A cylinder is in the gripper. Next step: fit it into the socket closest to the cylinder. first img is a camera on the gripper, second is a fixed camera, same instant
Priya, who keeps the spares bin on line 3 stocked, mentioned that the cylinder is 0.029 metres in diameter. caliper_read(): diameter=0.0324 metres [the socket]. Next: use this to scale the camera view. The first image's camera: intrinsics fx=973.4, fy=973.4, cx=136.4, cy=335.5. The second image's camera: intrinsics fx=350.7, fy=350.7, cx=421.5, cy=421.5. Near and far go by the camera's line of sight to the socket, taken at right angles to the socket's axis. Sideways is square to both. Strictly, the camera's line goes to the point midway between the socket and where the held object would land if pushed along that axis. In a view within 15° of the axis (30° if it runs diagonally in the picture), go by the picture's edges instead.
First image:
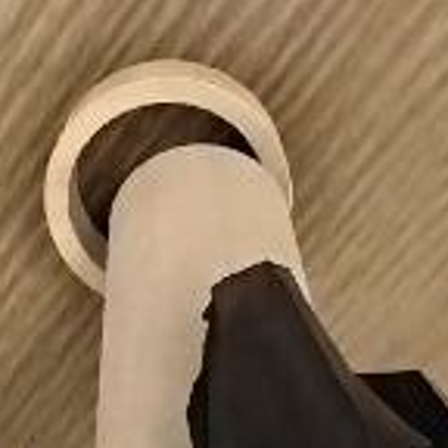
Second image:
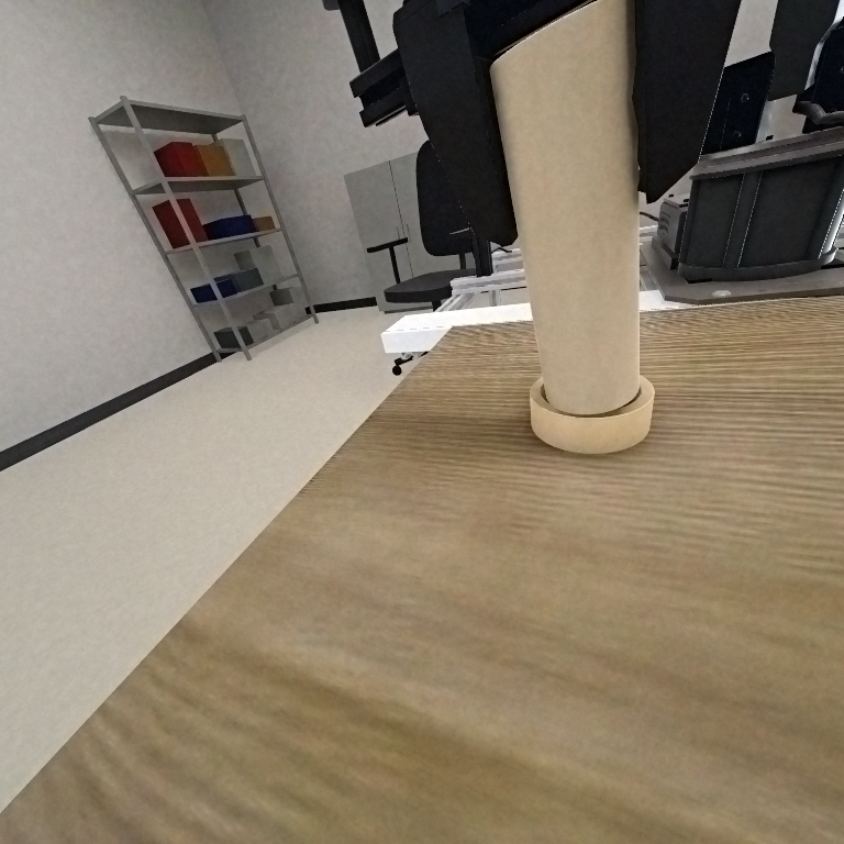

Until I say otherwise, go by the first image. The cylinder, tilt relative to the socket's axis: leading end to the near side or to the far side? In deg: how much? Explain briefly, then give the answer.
If it were straight, the cylinder would be seen about 20° from end-on
It's seen about 29° from end-on
Its back end leans 29 - 20 = 9° to the far side, so its leading end points to the near side
Answer: near side, 9°

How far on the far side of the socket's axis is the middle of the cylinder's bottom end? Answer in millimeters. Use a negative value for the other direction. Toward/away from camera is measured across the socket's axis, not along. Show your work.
The first image: leading end at (198, 226), socket at (167, 202)
The second image: leading end at (590, 389), socket at (588, 388)
Let g be the gap along the axis, d the offset away from the first image's camera, and s the offset to the right in the first image
s ≈ 5.2 mm
In the first image it looks 3.6 mm out along the axis: 0.32 g + 0.95 d - 0.05 s = 3.6
In the second image it looks -0.2 mm out along the axis: 0.88 g - 0.28 d - 0.37 s = -0.2
Solving: g = 2.9 mm, d = 3.1 mm
Answer: +3.1
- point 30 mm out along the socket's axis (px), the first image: (163, 272)
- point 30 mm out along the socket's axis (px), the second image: (591, 305)
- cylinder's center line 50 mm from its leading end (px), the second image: (576, 236)
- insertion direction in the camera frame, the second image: [0.20, 0.84, 0.50]
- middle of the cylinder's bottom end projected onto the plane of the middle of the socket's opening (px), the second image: (589, 396)
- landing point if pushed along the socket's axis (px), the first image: (198, 220)

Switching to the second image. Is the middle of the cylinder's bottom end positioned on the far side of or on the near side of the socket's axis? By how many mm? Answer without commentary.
near side, 6.0 mm

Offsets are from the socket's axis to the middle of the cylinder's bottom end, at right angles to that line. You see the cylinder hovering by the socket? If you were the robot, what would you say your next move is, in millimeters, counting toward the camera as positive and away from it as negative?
-6.0 mm
